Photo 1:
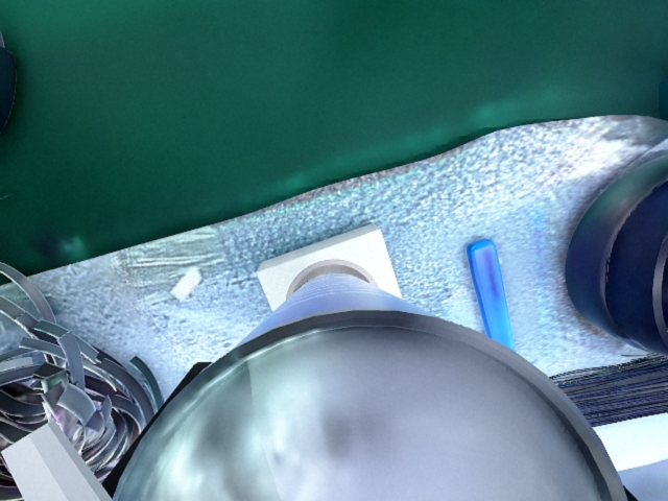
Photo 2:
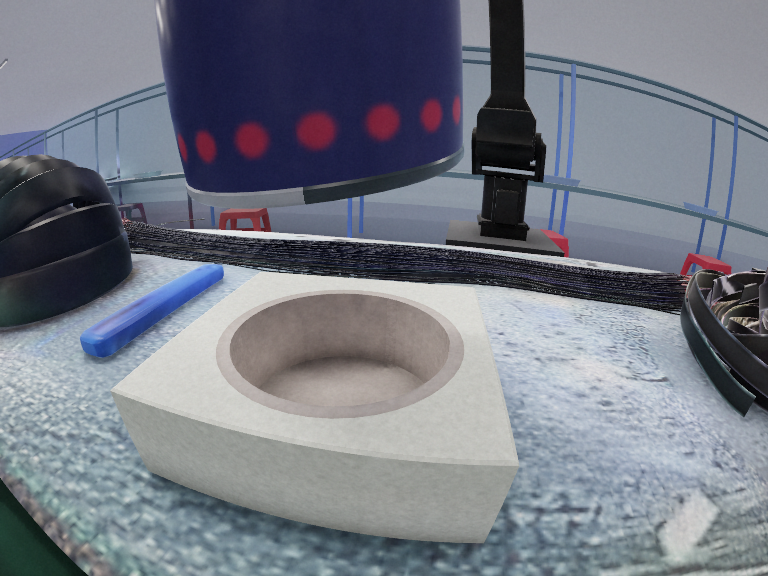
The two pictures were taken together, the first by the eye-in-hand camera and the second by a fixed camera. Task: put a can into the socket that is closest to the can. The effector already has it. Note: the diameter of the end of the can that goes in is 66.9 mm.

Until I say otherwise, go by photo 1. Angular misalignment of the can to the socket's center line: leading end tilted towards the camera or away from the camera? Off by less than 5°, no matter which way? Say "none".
Away

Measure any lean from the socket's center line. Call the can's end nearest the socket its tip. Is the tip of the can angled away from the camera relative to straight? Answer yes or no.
yes

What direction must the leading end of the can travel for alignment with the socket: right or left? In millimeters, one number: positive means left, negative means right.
0

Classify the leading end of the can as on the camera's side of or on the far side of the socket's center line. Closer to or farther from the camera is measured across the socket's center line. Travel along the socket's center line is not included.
Camera's side

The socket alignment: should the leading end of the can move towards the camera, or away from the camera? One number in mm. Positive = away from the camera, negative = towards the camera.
8

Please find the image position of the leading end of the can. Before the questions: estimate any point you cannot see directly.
[336, 326]

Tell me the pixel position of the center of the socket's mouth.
[333, 306]

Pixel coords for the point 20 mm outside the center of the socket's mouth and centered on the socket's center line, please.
[335, 316]

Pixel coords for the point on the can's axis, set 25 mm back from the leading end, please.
[337, 335]

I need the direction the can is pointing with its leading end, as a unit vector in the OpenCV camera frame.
[-0.02, 0.04, 1.00]

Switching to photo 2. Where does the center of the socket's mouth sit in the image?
[339, 334]

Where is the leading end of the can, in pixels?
[324, 156]

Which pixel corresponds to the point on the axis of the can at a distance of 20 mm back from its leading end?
[314, 76]

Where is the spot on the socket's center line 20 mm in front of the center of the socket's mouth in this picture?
[338, 273]

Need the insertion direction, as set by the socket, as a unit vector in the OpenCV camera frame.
[-0.03, 0.93, 0.36]

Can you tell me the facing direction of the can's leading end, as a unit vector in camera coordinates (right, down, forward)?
[0.06, 0.82, 0.57]

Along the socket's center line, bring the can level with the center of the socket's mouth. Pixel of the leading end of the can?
[327, 347]

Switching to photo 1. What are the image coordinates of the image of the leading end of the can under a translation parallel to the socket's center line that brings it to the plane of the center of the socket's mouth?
[332, 296]

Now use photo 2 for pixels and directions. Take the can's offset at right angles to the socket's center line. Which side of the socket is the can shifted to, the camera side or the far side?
The camera side, 7 mm.

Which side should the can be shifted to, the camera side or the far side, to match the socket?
The far side, 7 mm.

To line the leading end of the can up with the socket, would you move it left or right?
Right

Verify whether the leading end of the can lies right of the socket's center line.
No
